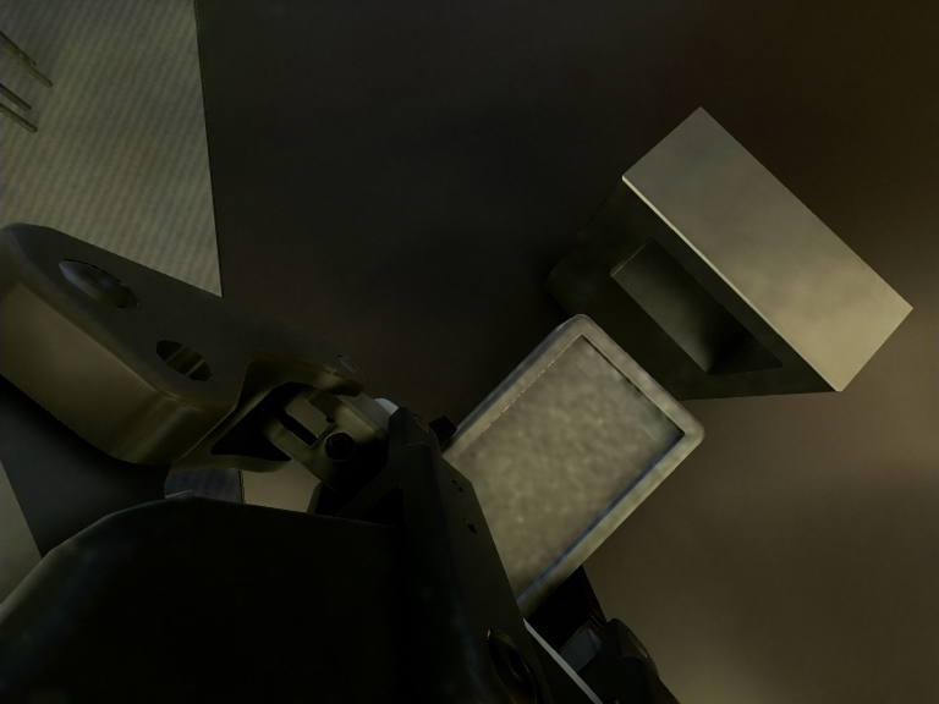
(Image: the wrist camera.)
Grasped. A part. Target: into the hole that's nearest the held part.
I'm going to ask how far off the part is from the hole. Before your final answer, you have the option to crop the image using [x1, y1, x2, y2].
[430, 120, 880, 570]
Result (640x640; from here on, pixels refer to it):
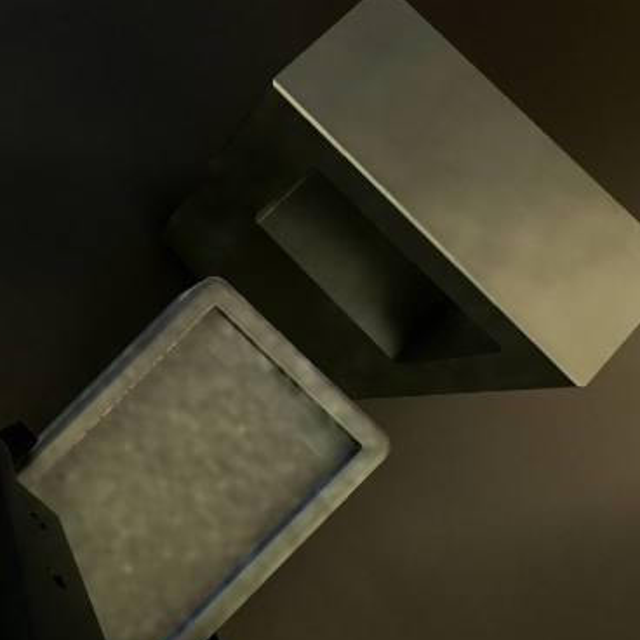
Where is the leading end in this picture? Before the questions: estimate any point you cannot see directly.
(280, 355)
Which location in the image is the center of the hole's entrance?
(361, 275)
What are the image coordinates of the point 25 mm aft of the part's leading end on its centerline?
(201, 434)
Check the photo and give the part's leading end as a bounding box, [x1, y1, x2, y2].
[189, 268, 398, 442]
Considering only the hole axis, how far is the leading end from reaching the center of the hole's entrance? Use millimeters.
26.0 mm
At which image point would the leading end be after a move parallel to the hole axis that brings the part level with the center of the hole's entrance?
(355, 280)
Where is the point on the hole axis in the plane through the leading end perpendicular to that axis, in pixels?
(284, 352)
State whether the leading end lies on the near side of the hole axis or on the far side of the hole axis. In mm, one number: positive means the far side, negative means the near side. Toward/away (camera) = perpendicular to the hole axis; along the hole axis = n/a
2.9
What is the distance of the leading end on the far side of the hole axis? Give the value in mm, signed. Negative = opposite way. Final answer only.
2.9
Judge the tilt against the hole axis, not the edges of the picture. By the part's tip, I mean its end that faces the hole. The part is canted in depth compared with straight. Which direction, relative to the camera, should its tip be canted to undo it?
Away from the camera
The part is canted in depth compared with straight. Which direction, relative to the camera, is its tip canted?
Toward the camera
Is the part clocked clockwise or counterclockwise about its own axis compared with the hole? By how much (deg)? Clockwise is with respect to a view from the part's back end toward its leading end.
0°
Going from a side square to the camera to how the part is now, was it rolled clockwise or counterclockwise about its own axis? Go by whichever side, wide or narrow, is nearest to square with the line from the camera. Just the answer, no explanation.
clockwise
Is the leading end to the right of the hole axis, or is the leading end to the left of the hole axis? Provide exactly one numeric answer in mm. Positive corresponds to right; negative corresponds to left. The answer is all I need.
-0.1
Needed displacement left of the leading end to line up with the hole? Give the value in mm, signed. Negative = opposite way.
-0.1
